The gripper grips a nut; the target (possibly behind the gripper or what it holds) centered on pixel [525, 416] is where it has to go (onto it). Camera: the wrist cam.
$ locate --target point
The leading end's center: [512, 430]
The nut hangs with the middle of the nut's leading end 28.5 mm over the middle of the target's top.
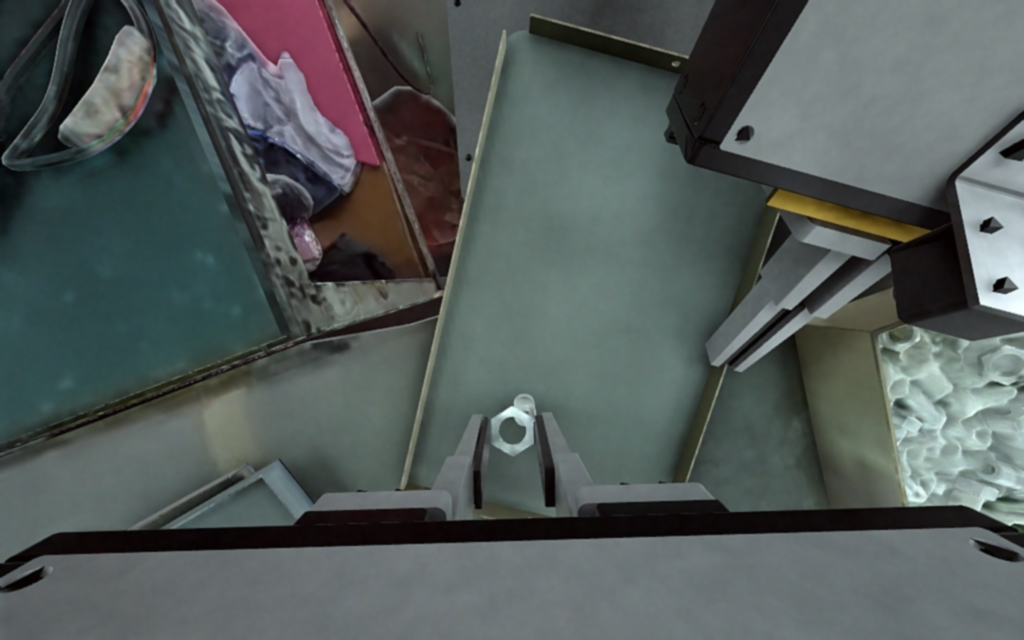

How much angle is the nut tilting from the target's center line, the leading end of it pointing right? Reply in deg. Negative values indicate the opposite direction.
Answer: 0
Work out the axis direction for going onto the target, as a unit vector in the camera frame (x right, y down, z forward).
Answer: [0.00, -0.13, 0.99]
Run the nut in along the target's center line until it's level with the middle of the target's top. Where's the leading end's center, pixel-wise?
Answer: [512, 405]
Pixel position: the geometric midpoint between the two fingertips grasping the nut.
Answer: [512, 429]
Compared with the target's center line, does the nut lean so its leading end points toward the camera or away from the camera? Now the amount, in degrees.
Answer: Away, 19°
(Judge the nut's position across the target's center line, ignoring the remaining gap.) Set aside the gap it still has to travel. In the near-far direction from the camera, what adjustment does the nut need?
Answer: Move it farther from the camera.
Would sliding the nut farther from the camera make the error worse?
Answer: No
